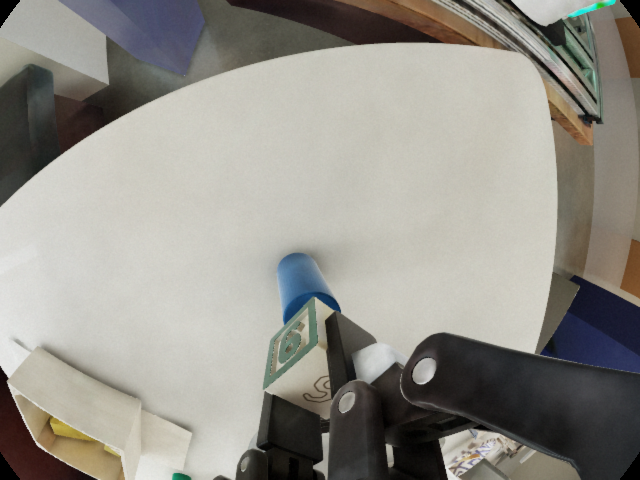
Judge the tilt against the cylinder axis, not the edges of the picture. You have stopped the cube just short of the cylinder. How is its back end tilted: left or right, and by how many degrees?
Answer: Left, 8°
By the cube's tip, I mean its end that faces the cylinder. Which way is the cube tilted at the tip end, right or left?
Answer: Right
